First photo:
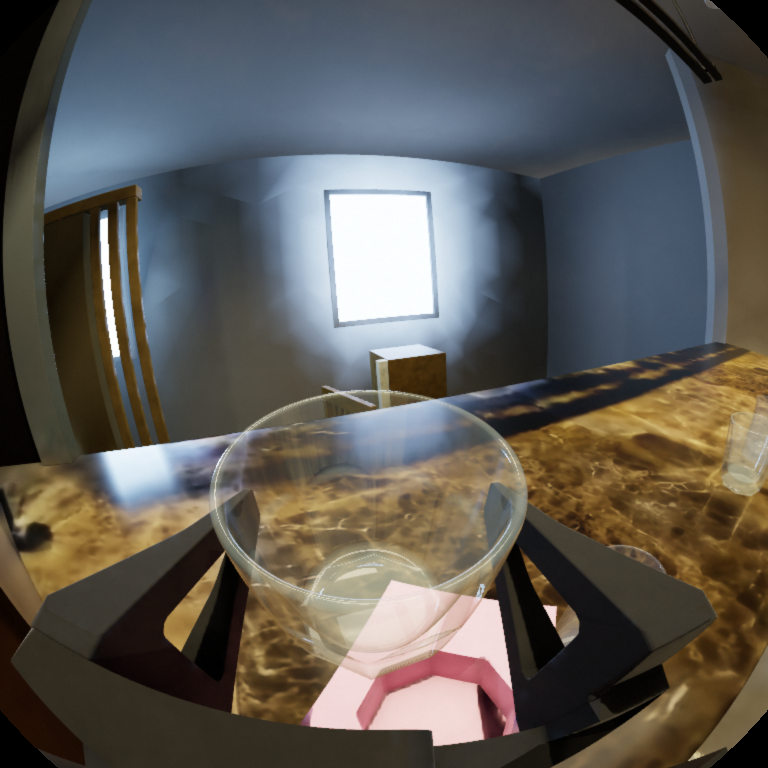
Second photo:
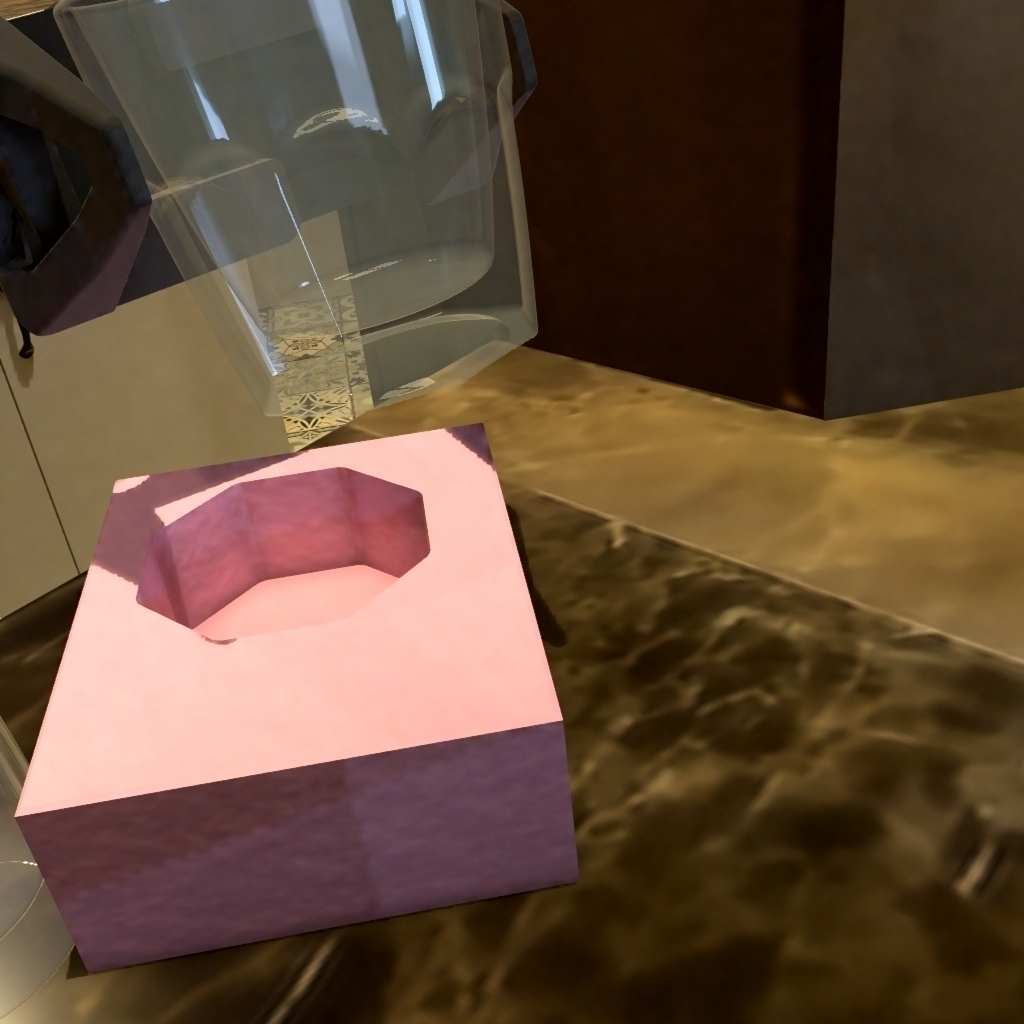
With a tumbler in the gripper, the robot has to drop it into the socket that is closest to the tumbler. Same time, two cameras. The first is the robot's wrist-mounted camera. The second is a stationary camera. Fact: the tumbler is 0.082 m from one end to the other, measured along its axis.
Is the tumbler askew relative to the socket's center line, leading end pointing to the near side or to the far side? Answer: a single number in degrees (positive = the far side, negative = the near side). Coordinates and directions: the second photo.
-9
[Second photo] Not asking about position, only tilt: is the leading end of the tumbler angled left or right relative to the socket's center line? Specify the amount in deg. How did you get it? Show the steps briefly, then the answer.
Leading end at (400, 362)
50 mm back along its center line: (322, 123)
If it were straight, that would be at (359, 121)
The difference has a component of 34.4 px left
At about 5.24 px/mm, that's 34.4 / 5.24 = 6.6 mm
Its top leans asin(6.6 / 50) = 8° that way, so its leading end points right
Final answer: 8° right
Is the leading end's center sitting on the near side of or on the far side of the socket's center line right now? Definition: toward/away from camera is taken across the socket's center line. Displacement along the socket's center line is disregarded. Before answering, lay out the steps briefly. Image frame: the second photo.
The second photo: leading end at (400, 362), socket at (285, 544)
The first photo: leading end at (372, 610), socket at (438, 711)
Let g be the gap along the axis, d the offset away from the second photo's camera, and s the offset to the right in the second photo
s ≈ 33.6 mm
In the second photo it looks 31.7 mm out along the axis: 0.85 g + 0.52 d - 0.04 s = 31.7
In the first photo it looks 39.6 mm out along the axis: 0.35 g - 0.93 d + 0.11 s = 39.6
Solving: g = 50.8 mm, d = -19.5 mm
Final answer: near side
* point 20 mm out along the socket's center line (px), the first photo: (440, 696)
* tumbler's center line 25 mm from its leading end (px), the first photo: (371, 581)
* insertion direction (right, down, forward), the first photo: [0.07, 0.96, 0.27]
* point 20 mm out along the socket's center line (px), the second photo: (268, 474)
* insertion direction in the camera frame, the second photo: [0.10, 0.84, 0.53]
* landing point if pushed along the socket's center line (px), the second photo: (432, 558)
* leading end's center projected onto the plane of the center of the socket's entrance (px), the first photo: (381, 665)
